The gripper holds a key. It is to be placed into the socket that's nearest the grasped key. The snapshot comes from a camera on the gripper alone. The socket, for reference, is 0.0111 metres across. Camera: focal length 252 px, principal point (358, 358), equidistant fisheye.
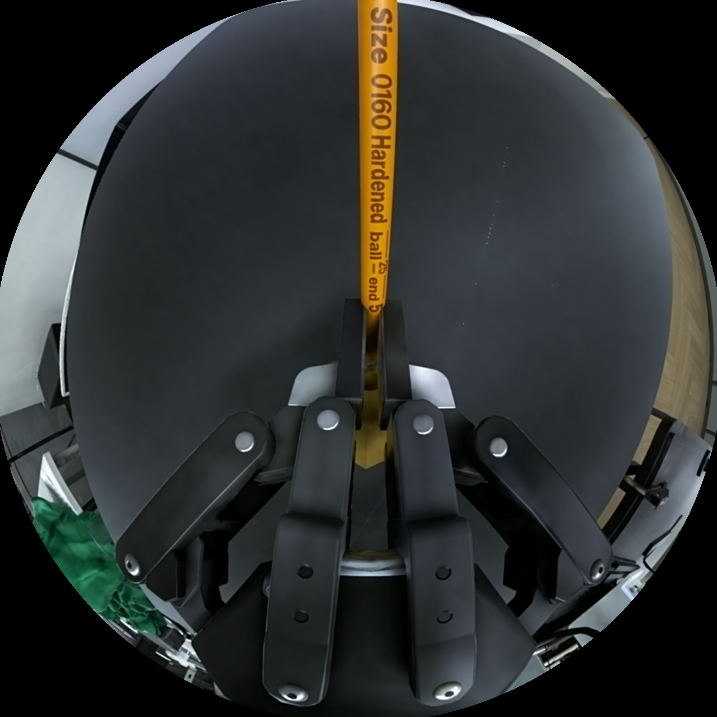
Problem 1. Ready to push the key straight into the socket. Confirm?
No. Tilt the key's rear end 14° further from the camera, pivoting on its leading end. Shift the key 6.2 mm nearer to the camera. Then slide it straight in.
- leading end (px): (370, 366)
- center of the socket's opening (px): (369, 381)
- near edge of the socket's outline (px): (369, 390)
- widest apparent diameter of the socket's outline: 27 px
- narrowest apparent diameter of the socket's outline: 18 px
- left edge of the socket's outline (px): (356, 380)
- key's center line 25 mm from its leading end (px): (372, 324)
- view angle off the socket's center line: 46°
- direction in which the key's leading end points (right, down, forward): [0.01, 0.60, 0.80]
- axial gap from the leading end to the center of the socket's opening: 2.5 mm
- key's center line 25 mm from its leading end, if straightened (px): (372, 314)
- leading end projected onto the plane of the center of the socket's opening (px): (370, 371)
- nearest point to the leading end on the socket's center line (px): (369, 376)
